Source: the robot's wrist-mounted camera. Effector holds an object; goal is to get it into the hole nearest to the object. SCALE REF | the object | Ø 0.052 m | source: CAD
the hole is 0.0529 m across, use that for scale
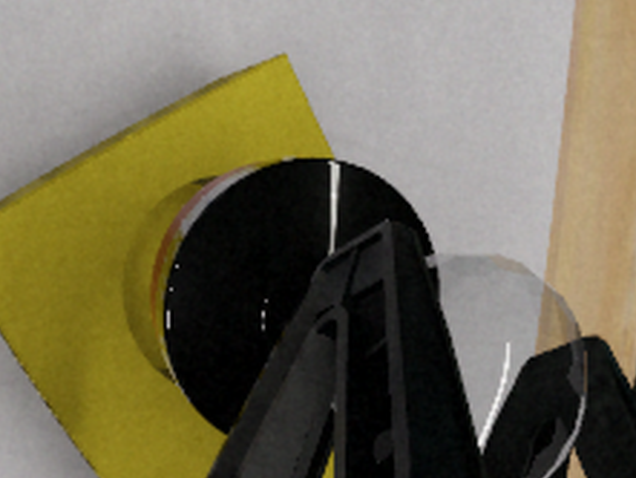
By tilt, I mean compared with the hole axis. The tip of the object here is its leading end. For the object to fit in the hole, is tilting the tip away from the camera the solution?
No

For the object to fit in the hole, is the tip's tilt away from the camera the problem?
Yes

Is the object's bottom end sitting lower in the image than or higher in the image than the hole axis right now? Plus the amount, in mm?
1.0 mm higher

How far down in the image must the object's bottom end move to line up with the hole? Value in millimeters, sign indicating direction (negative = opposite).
1.0

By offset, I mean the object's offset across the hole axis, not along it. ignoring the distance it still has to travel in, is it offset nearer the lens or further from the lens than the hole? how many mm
nearer the lens, 7.4 mm

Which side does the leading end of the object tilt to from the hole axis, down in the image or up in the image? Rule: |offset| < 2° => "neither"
up

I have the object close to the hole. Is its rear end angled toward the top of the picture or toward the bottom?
Bottom

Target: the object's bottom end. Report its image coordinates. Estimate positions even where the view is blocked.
[278, 292]

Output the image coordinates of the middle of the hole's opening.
[228, 286]

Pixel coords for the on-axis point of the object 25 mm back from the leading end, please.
[337, 324]

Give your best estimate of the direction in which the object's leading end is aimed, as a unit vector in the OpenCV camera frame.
[-0.58, -0.07, 0.81]

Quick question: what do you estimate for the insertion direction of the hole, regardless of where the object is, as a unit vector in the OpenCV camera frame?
[-0.66, 0.05, 0.75]

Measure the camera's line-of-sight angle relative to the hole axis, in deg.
24

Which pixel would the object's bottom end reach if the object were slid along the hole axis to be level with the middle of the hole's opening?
[201, 276]
